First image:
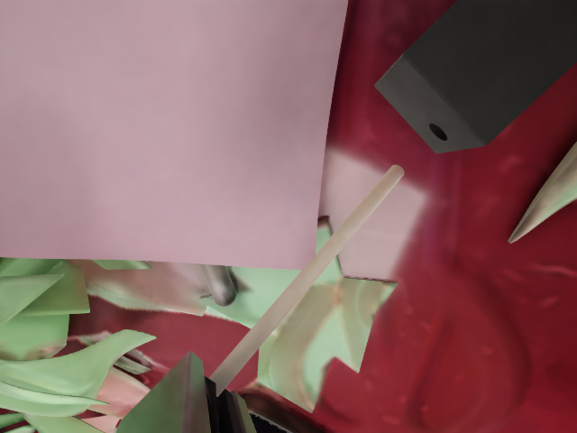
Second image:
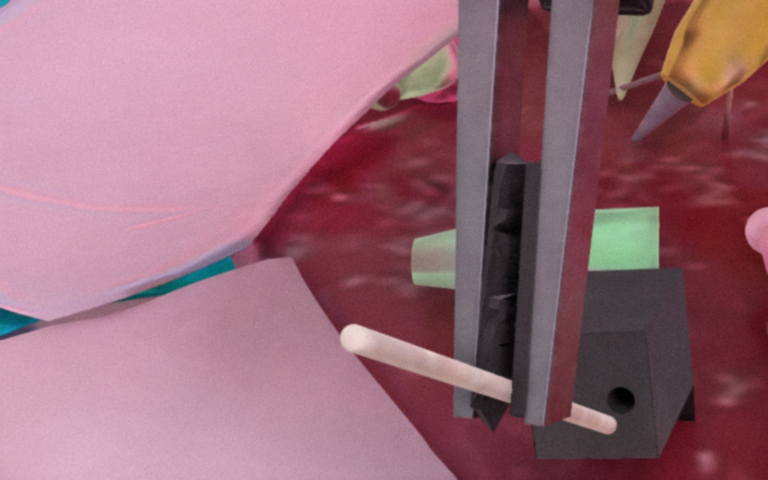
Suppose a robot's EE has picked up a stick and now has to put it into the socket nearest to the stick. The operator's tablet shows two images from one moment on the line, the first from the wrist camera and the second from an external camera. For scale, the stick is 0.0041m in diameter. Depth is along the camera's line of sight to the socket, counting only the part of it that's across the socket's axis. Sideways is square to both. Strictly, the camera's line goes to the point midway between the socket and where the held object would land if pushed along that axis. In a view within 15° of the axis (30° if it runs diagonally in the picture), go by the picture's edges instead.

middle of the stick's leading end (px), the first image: (398, 169)
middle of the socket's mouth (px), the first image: (438, 132)
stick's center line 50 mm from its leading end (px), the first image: (286, 301)
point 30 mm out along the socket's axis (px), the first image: (360, 205)
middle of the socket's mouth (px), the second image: (620, 400)
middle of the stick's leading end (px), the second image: (608, 425)
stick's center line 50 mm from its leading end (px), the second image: (556, 407)
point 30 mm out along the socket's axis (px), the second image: (594, 448)
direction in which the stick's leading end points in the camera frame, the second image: [0.32, 0.16, 0.94]
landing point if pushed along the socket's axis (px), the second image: (621, 401)
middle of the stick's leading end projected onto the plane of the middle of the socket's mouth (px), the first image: (437, 132)
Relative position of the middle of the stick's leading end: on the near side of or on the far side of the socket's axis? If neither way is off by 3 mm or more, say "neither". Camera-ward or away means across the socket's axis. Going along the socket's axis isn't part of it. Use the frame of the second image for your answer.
neither
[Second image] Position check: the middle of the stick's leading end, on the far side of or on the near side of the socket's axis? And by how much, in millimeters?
far side, 0.2 mm
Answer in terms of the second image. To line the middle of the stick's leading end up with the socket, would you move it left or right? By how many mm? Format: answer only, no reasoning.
left, 0.2 mm
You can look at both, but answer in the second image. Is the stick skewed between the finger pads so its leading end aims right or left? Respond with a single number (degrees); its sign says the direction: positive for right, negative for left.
0
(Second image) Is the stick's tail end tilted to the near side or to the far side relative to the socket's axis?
near side
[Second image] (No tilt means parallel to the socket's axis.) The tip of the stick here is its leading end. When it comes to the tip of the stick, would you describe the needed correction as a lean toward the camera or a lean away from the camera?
Toward
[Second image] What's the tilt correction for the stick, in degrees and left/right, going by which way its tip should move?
13° left
